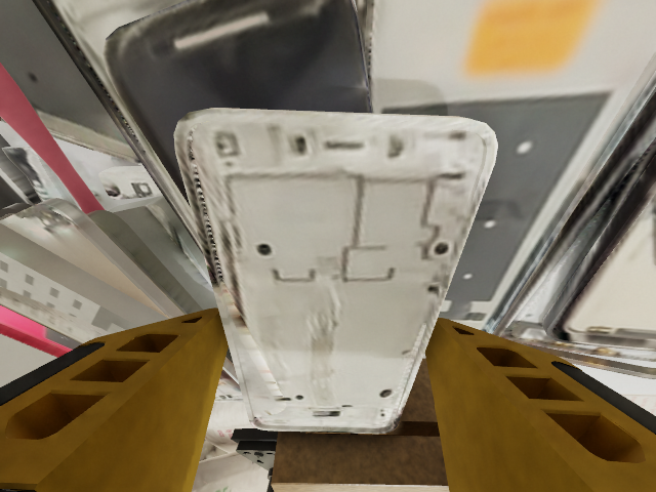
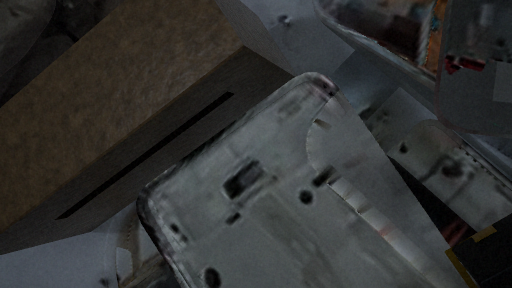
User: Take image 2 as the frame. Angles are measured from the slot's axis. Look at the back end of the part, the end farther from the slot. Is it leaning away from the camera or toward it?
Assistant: Away

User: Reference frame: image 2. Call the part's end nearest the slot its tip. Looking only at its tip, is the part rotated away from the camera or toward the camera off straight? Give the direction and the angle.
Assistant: Toward the camera, 5°

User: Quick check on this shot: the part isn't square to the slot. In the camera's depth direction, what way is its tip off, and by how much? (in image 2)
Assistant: Toward the camera, 5°

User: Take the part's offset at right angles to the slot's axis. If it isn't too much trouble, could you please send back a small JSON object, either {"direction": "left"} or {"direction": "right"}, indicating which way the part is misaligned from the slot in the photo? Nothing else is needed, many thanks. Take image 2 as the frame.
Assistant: {"direction": "right"}

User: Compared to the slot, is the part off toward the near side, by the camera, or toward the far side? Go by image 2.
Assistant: Toward the near side, 13.3 mm.

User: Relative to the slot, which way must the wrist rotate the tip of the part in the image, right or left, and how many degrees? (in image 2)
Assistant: Right, 2 degrees

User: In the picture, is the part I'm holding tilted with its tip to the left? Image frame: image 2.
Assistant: Yes
